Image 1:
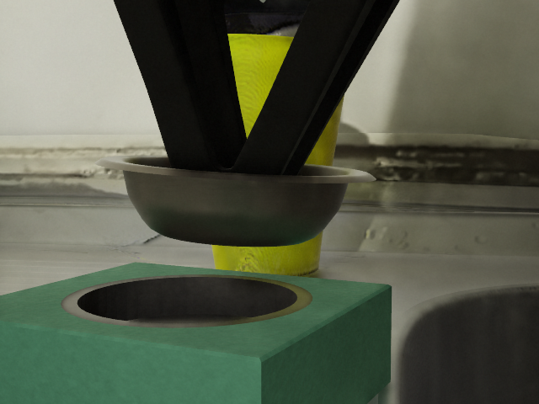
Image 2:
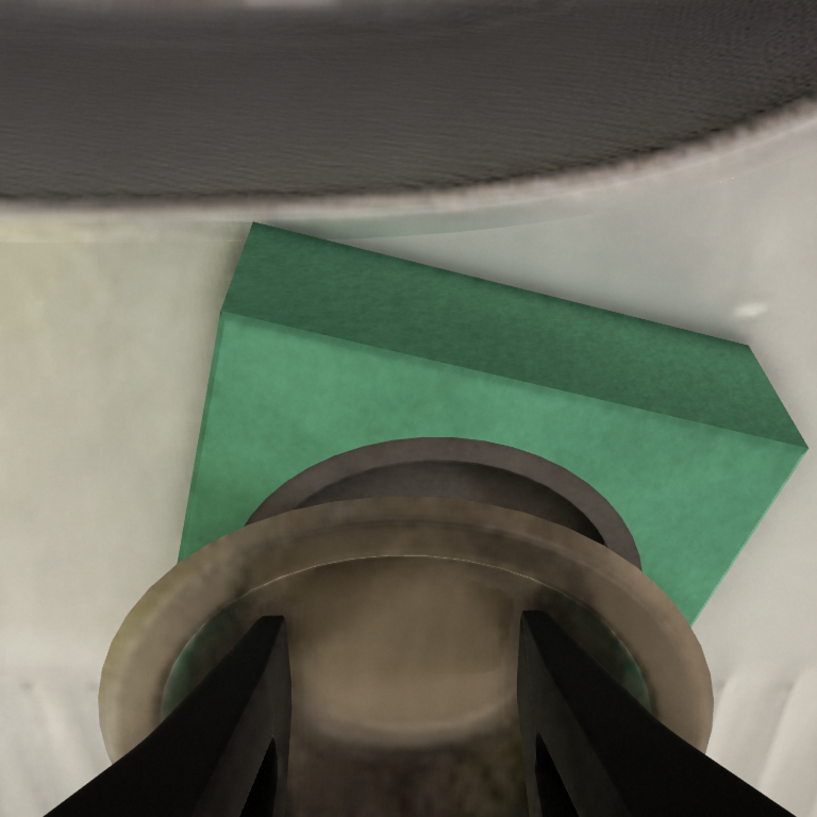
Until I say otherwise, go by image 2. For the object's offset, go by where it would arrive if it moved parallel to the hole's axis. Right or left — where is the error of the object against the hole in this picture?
Left
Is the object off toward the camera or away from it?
toward
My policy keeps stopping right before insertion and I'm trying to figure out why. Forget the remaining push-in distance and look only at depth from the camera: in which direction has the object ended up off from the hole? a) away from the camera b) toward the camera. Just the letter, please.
b
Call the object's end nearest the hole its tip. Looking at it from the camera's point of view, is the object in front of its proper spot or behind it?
front
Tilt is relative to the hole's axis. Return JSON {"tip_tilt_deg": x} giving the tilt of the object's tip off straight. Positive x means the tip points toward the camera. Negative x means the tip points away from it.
{"tip_tilt_deg": -4}
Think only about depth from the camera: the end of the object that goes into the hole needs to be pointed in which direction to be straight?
Toward the camera
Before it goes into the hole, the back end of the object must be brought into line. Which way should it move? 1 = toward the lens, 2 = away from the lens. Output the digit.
2
